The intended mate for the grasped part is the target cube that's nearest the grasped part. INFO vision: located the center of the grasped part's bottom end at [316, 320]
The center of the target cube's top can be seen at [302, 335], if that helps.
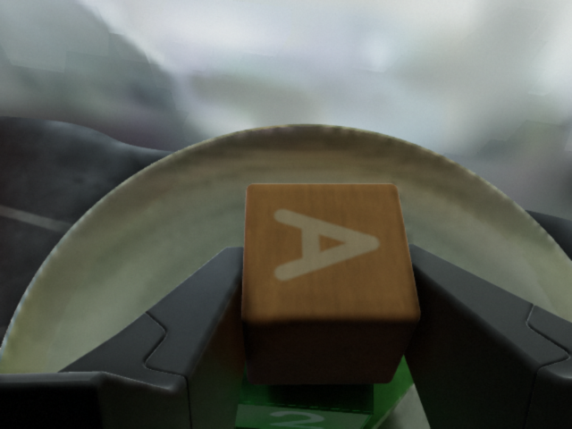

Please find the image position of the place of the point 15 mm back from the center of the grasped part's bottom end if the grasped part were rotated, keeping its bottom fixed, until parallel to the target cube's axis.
[320, 293]

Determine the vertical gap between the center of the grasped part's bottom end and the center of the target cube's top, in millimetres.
2.7 mm

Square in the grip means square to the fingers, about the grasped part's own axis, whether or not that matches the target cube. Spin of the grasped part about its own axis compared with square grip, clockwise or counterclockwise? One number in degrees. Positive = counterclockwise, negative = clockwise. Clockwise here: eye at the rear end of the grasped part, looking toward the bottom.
-1

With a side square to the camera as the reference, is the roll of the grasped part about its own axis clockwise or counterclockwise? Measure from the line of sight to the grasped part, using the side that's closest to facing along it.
Counterclockwise

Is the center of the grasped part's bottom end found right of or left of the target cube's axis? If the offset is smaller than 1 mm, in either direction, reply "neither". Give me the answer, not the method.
Right

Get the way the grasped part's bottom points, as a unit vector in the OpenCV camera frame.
[-0.02, 0.61, 0.79]

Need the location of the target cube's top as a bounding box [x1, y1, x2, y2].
[222, 266, 374, 415]

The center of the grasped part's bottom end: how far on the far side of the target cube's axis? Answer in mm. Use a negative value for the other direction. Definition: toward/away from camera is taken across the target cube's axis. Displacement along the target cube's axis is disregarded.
2.9

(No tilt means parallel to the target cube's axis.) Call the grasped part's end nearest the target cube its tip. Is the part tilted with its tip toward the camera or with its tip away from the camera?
It's tilted 7° with its tip toward the camera.

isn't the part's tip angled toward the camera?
yes

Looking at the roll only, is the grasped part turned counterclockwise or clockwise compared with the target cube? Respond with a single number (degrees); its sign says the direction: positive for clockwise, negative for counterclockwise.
-5

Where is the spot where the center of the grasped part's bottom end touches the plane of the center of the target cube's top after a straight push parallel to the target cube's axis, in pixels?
[315, 324]

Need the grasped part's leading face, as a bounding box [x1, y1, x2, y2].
[247, 263, 392, 387]

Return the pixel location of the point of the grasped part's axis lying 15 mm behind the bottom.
[321, 284]

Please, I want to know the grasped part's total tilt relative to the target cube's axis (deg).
7°
